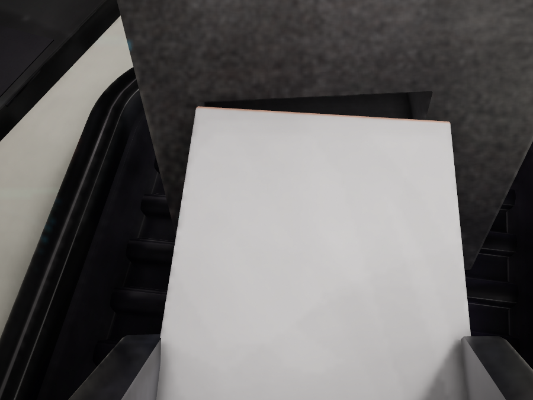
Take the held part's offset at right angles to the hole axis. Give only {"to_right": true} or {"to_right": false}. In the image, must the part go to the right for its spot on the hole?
{"to_right": false}
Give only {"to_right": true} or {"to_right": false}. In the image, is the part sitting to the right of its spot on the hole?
{"to_right": true}
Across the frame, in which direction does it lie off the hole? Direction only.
right
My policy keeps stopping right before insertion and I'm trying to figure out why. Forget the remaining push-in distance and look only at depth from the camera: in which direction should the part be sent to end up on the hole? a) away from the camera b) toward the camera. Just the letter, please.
a
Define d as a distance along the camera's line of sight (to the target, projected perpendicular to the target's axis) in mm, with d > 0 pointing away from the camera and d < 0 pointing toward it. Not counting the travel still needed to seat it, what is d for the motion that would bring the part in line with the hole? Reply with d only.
10
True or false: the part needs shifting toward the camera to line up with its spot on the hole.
False
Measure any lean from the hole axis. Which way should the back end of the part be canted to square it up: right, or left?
It should be canted right.
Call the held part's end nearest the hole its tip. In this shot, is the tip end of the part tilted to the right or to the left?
It's tilted to the right.
